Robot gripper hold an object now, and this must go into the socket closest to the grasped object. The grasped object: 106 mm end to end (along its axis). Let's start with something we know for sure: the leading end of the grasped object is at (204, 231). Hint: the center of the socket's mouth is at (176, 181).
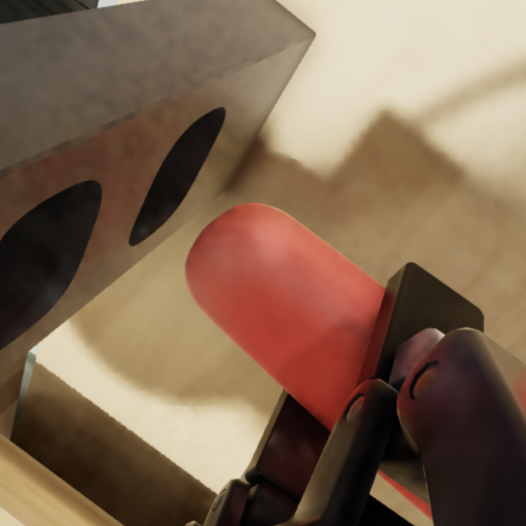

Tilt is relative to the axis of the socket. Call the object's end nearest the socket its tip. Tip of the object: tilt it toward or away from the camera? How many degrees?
Toward, 2°
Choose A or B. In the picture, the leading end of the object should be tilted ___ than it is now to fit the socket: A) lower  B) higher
A
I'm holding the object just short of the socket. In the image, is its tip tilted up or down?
Up
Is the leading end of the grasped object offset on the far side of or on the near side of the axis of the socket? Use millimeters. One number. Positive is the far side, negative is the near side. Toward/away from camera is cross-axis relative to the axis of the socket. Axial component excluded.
8
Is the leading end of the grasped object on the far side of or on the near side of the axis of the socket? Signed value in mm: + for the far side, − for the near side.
8
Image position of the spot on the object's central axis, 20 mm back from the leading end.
(266, 284)
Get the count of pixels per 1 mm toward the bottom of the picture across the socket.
4.4
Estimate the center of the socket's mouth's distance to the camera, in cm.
11.6 cm
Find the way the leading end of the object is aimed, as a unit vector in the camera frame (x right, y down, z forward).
[-0.76, -0.65, 0.02]
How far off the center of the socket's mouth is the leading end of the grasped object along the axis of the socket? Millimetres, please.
11 mm
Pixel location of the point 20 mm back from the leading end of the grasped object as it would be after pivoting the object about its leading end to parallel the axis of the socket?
(268, 282)
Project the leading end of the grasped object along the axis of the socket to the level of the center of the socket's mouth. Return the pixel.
(169, 203)
